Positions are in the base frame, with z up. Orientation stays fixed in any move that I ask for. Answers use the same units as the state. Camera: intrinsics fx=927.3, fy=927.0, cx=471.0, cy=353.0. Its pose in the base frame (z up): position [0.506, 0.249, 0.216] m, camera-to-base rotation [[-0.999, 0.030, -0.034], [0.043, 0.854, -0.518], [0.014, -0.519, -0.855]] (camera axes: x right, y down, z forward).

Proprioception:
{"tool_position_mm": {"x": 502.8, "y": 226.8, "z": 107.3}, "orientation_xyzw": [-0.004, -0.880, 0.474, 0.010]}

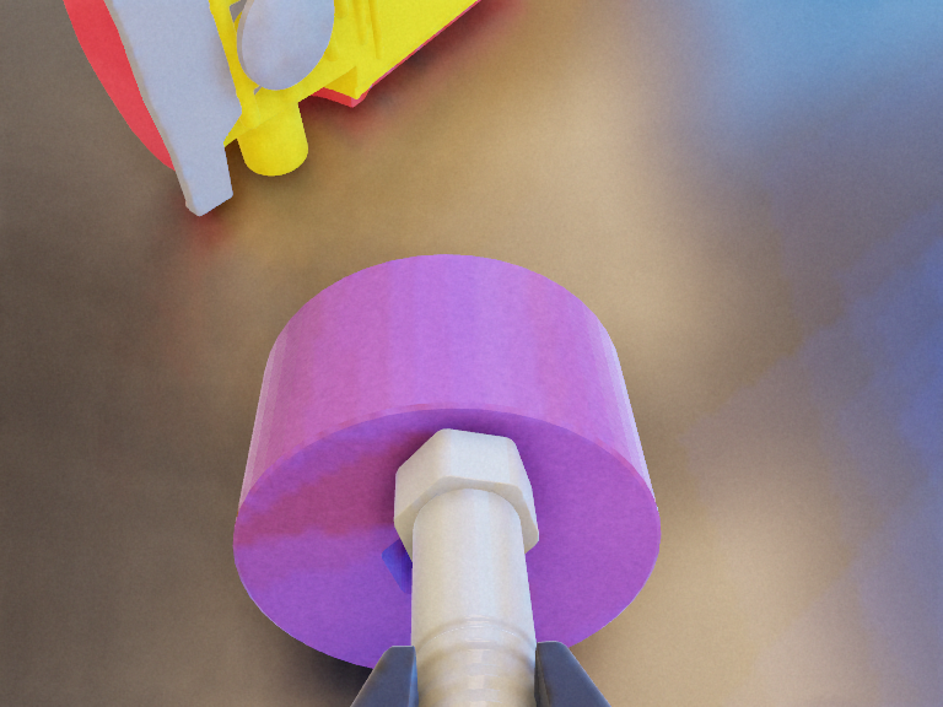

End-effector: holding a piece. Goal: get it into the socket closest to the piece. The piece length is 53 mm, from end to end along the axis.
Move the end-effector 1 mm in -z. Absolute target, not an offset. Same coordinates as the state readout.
{"x": 502.8, "y": 226.8, "z": 106.3}
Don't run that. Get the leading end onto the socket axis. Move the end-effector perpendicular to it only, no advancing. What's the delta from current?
{"x": 2.6, "y": 7.4, "z": -21.3}
